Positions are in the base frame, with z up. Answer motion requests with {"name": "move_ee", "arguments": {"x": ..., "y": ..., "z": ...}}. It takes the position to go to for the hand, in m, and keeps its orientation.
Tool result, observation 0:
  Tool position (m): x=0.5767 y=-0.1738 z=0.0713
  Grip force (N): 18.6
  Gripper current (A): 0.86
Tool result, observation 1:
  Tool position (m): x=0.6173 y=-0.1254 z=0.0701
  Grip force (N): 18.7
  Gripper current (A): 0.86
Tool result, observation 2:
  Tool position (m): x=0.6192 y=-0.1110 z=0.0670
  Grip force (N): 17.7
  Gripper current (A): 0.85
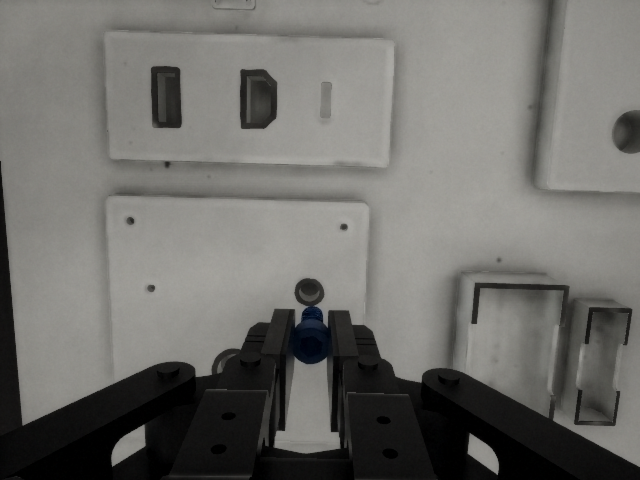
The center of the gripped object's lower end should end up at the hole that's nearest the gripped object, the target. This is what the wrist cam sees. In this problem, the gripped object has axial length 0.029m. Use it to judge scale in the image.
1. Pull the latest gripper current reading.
0.85 A

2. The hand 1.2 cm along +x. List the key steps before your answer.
Now at x=0.6192 y=-0.1110 z=0.0670
Move by x=0.0120 y=0.0000 z=0.0000
x: 0.6192 + 0.0120 = 0.6312
y: -0.1110 + 0.0000 = -0.1110
z: 0.0670 + 0.0000 = 0.0670
Answer: {"name": "move_ee", "arguments": {"x": 0.6312, "y": -0.1110, "z": 0.0670}}
